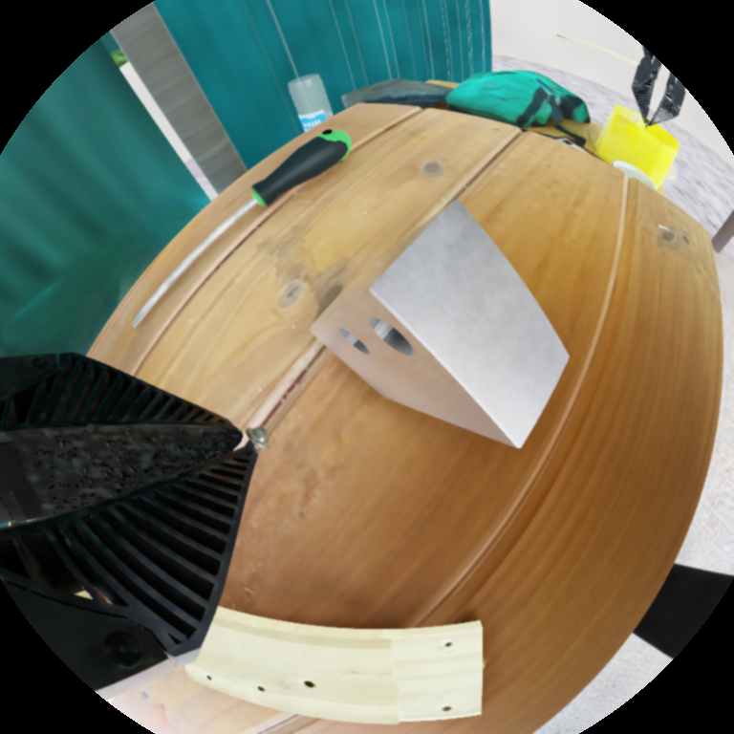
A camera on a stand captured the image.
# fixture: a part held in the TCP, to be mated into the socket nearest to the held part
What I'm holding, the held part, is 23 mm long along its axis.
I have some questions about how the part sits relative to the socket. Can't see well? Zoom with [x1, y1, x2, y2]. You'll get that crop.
[200, 300, 390, 490]
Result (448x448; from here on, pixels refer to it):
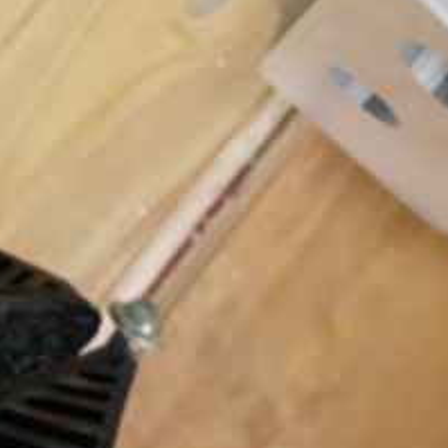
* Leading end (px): (155, 304)
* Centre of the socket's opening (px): (364, 97)
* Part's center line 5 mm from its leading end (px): (129, 337)
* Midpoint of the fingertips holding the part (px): (108, 366)
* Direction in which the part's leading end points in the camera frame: [0.62, -0.77, 0.14]
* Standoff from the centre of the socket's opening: 34 mm
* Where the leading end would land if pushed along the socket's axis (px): (345, 76)
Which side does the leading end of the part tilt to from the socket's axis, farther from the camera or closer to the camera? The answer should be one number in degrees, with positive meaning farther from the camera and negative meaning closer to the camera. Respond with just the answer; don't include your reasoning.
-1
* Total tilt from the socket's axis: 1°
